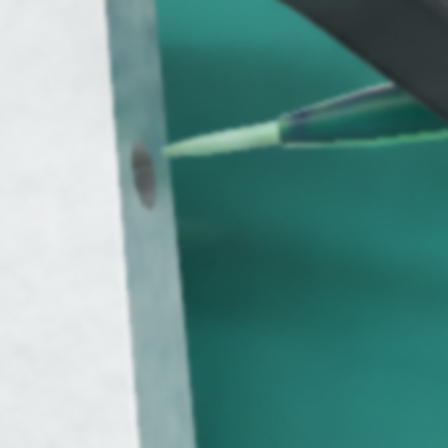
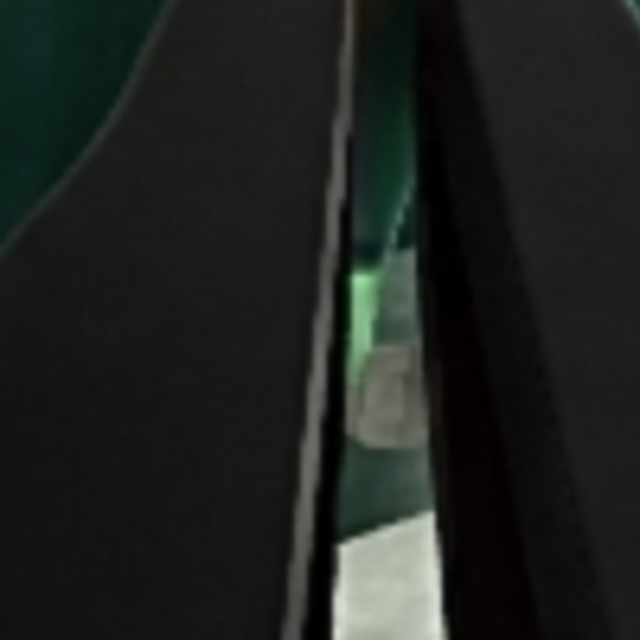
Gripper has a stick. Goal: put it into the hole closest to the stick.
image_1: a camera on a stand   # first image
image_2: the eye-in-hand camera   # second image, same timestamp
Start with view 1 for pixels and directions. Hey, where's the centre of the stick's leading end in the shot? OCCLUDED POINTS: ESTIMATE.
(163, 151)

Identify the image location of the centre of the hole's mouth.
(143, 174)

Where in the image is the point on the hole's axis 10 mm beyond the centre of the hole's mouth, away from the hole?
(233, 158)

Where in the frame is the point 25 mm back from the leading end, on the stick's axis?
(395, 112)

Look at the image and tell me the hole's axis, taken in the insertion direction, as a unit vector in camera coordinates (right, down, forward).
[-0.92, 0.20, 0.33]

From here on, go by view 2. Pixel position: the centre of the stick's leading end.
(350, 380)

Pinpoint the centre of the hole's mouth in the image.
(390, 395)

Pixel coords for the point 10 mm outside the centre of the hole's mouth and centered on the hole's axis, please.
(401, 305)

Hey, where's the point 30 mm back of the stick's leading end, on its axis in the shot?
(377, 51)

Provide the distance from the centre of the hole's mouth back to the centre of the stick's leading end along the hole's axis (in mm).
2 mm

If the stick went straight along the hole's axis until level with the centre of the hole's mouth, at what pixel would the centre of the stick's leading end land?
(349, 398)

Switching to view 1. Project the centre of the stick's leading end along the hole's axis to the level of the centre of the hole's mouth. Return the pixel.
(144, 155)

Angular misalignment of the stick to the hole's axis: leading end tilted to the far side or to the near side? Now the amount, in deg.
near side, 1.4°

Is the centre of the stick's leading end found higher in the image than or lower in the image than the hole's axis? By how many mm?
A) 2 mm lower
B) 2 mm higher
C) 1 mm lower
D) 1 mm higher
B

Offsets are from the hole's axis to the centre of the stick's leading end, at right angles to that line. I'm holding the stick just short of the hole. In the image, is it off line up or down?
up

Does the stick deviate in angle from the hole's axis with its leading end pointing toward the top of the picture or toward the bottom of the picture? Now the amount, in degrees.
up, 1.2°

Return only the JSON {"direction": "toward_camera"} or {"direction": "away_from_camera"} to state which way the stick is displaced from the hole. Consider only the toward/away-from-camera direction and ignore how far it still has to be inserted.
{"direction": "away_from_camera"}

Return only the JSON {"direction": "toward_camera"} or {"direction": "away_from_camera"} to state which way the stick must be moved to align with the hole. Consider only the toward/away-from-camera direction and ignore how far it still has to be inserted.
{"direction": "toward_camera"}

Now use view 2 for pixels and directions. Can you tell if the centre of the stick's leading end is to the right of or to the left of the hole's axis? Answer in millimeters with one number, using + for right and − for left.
-2

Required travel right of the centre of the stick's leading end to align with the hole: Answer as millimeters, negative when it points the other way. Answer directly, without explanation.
2
